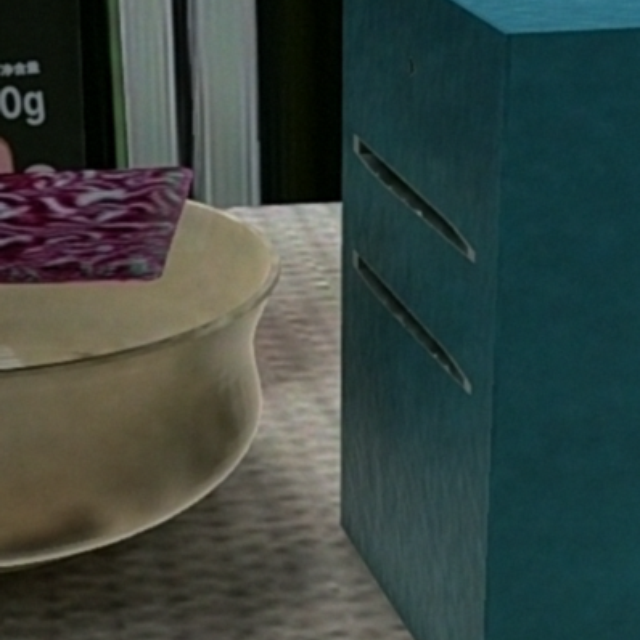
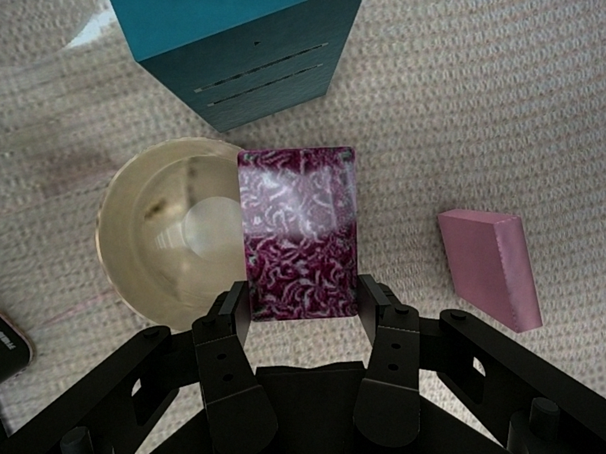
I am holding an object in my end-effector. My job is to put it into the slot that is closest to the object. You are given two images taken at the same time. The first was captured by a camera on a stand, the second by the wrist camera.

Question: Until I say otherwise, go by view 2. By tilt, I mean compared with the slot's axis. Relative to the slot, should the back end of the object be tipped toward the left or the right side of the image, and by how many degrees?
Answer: Toward the right side, 17 degrees

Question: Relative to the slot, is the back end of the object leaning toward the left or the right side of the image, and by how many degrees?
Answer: Toward the left side, 17 degrees

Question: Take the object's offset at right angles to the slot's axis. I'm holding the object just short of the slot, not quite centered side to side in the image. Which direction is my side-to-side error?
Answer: Rightward.

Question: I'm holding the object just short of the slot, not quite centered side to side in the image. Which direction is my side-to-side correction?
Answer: Leftward.
